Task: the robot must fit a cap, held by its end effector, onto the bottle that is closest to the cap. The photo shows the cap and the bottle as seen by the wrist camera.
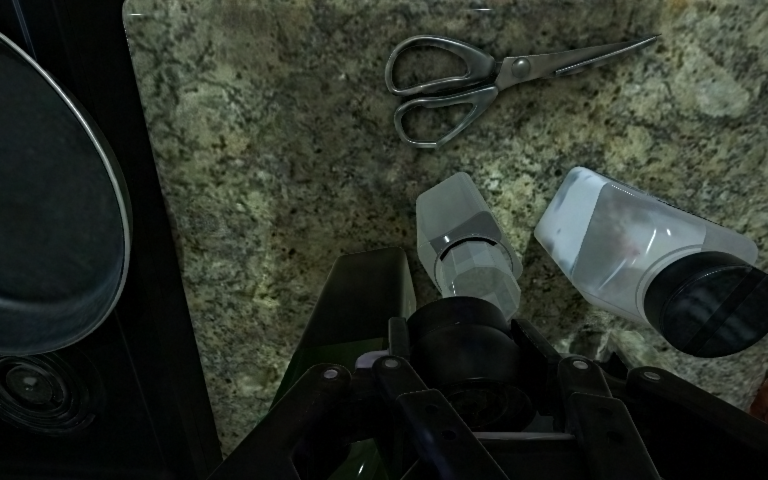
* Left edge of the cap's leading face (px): [403, 343]
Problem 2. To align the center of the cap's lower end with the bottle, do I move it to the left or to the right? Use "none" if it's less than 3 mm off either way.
Right
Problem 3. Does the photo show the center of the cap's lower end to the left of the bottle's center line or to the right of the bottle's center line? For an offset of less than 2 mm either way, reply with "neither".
Left
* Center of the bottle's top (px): [481, 298]
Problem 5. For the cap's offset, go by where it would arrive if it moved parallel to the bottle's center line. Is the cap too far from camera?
No
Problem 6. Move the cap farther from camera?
Yes
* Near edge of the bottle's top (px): [474, 265]
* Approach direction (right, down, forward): [0.07, -0.38, 0.92]
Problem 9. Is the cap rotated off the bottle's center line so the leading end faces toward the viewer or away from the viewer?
Toward
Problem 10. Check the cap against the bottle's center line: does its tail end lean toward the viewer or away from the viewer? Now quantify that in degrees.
14° away
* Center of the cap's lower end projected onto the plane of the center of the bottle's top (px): [447, 292]
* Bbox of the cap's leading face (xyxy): [402, 295, 507, 365]
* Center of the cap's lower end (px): [454, 333]
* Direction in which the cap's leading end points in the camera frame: [-0.01, -0.59, 0.81]
